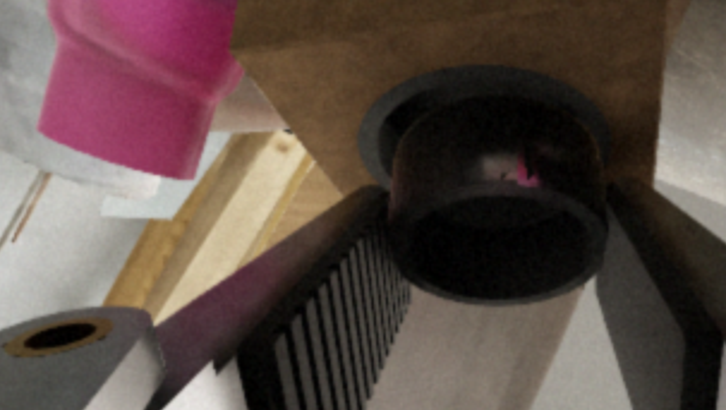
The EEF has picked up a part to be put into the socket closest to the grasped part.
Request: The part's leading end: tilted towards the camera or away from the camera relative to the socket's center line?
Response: away
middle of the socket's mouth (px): (485, 156)
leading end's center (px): (498, 168)
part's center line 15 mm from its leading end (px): (499, 241)
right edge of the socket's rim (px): (592, 156)
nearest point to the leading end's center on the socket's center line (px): (485, 174)
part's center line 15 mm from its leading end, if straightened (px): (499, 246)
